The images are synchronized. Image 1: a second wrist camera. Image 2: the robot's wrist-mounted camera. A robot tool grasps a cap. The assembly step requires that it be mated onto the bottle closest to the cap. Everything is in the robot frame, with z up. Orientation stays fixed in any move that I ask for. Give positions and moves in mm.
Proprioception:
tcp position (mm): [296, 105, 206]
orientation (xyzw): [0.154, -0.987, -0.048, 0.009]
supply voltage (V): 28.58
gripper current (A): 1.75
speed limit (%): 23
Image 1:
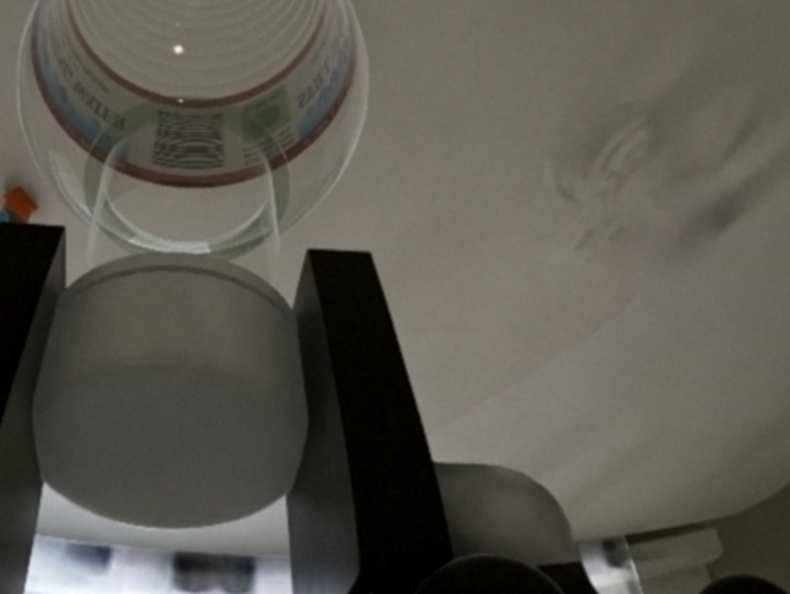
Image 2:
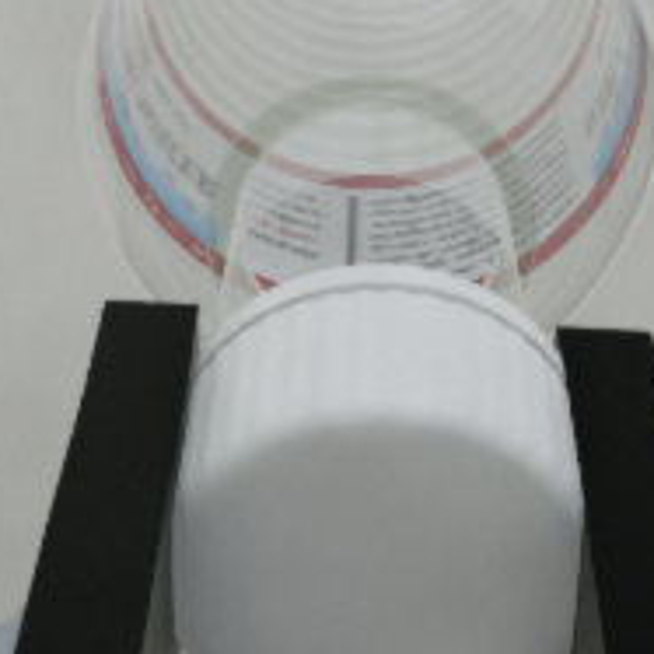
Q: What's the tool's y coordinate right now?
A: 105
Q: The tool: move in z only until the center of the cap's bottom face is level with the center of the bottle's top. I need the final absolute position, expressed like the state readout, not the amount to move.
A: [296, 105, 176]
